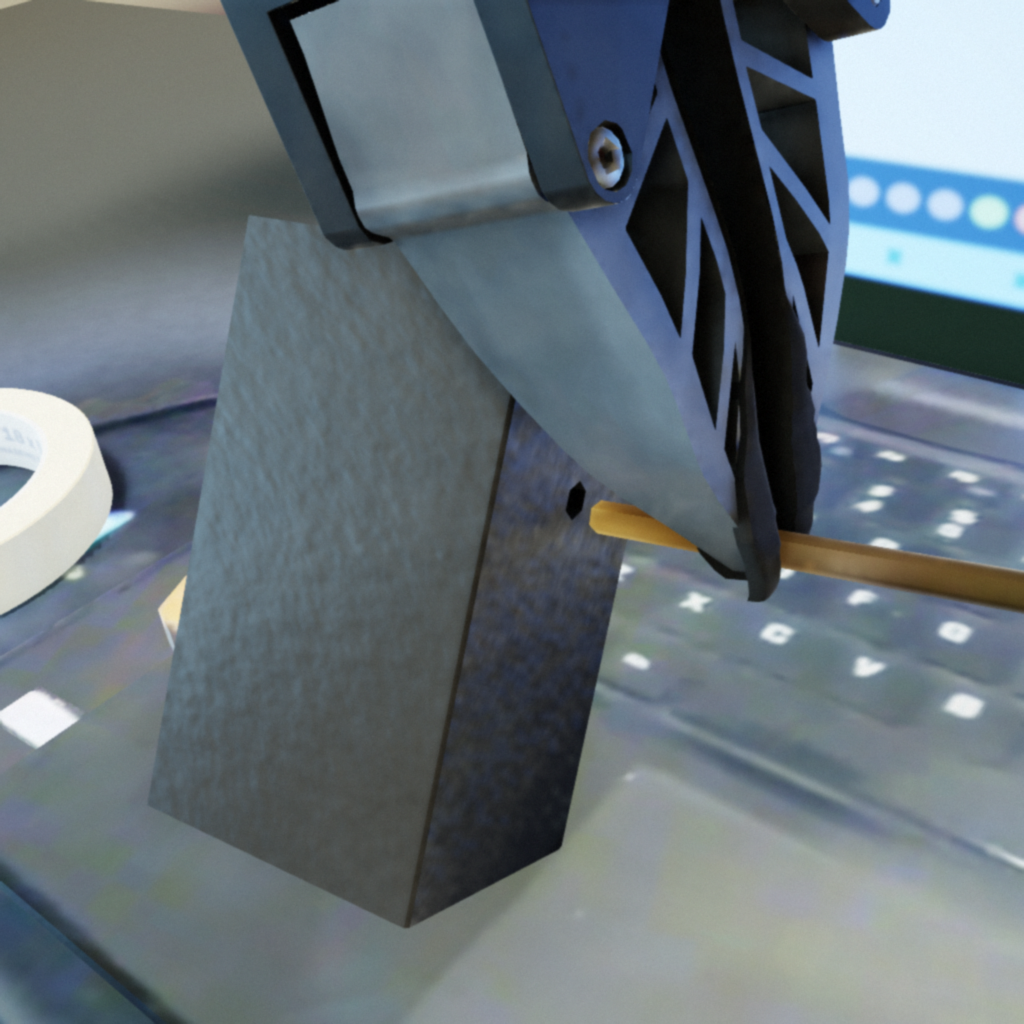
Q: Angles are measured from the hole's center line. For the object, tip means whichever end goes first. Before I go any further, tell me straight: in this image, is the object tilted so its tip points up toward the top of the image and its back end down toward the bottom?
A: No
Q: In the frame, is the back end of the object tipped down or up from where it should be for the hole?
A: up
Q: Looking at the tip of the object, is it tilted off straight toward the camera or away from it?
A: Away
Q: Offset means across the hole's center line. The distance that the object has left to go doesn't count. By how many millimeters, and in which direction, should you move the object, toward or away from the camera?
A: 1.5 mm toward the camera
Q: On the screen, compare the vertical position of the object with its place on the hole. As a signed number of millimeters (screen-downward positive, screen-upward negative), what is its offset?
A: +1.4 mm
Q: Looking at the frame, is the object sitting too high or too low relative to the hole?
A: Too low
